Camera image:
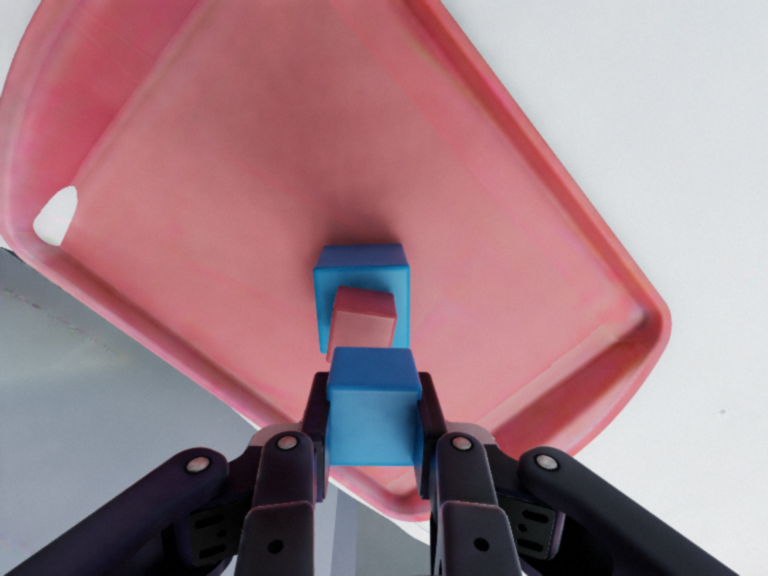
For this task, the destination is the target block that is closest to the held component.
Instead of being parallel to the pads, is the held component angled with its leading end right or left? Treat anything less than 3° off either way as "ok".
ok
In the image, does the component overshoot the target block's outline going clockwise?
No.
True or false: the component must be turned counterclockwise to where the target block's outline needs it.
False
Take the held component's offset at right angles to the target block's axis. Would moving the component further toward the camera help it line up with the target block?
Yes
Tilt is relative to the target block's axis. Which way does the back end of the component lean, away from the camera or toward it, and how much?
Toward the camera, 5.4 degrees.
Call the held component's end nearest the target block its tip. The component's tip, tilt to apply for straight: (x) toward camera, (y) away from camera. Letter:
x
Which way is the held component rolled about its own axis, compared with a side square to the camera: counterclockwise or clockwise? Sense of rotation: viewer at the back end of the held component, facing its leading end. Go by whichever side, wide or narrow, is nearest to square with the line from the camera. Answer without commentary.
Clockwise
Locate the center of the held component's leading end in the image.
(371, 380)
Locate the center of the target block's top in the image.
(360, 340)
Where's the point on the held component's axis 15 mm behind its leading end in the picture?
(372, 402)
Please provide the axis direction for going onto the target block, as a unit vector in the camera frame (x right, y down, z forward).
[-0.04, -0.36, 0.93]
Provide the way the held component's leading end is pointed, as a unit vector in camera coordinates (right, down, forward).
[-0.04, -0.27, 0.96]
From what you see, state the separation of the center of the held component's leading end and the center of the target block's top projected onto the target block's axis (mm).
29
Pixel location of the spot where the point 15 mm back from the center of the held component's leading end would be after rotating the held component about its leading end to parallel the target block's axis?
(371, 406)
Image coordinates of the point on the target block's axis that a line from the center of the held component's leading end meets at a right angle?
(359, 377)
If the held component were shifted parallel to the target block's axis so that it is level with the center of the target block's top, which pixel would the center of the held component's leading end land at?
(371, 343)
